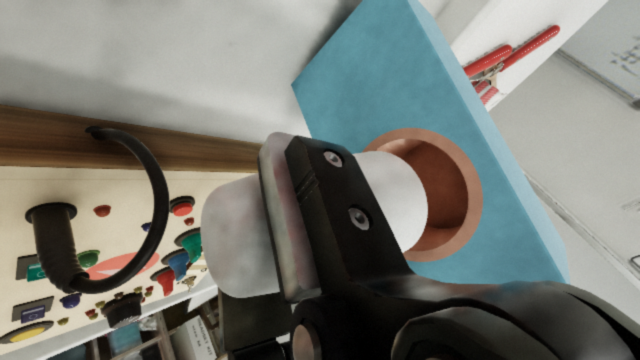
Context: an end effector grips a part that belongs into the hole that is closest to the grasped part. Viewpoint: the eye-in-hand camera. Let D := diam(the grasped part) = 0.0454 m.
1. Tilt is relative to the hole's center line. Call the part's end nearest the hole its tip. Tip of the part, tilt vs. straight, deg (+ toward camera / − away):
4°
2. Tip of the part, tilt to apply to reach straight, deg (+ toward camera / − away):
-4°
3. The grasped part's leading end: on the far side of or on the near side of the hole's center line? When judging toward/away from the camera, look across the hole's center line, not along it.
Far side
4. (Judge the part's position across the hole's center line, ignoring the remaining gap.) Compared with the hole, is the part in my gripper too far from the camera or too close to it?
It's too far from the camera.
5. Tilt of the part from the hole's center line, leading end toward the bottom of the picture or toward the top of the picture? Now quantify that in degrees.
Down, 2°
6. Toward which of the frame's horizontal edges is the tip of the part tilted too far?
Toward the bottom edge
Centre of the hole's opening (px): (404, 195)
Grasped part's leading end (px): (376, 203)
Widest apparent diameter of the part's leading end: 106 px
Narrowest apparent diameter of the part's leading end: 87 px
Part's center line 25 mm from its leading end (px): (337, 212)
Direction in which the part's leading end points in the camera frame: [0.74, -0.08, 0.67]
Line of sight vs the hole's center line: 26°
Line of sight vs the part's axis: 36°
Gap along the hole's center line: 6 mm
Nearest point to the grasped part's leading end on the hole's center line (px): (397, 197)
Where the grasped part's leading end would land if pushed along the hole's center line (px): (383, 200)
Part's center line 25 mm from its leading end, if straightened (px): (341, 214)
